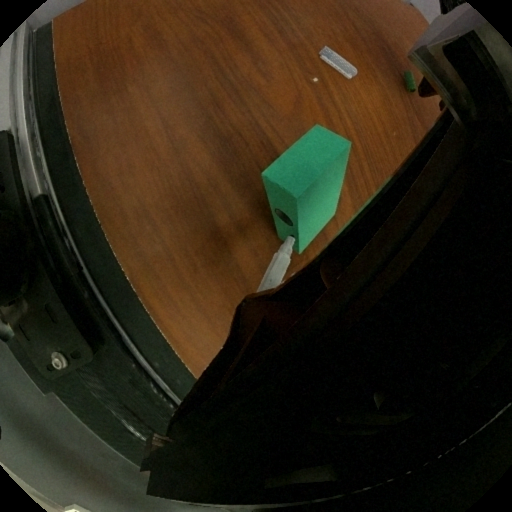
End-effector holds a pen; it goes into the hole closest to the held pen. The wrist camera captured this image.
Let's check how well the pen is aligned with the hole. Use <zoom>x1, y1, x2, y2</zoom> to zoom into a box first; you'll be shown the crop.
<zoom>220, 170, 340, 290</zoom>
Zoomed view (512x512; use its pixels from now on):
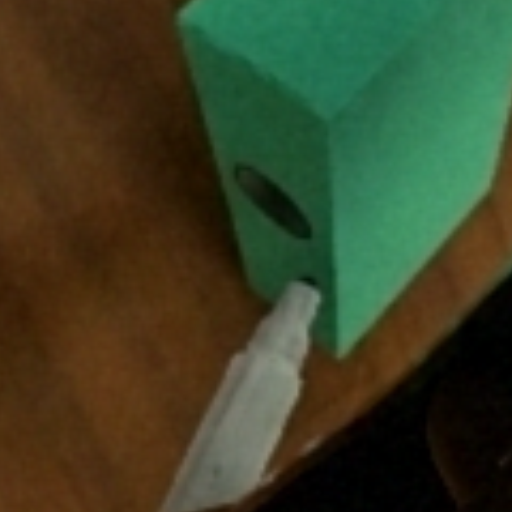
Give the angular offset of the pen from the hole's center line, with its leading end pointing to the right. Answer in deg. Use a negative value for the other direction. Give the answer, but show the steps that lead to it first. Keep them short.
Leading end at (310, 277)
30 mm back along its center line: (221, 469)
If it were straight, that would be at (163, 436)
The difference has a component of 61.5 px to the right
At about 7.56 px/mm, that's 61.5 / 7.56 = 8.1 mm
Its back end leans asin(8.1 / 30) = 16° that way, so its leading end points to the left
Answer: -16
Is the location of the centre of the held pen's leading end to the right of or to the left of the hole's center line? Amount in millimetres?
Right, 10.7 mm
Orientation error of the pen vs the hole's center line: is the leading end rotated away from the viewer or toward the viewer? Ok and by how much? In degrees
Away, 12 deg
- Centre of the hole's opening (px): (272, 202)
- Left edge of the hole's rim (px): (238, 171)
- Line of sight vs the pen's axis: 64 deg
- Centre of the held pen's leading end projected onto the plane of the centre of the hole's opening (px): (321, 264)
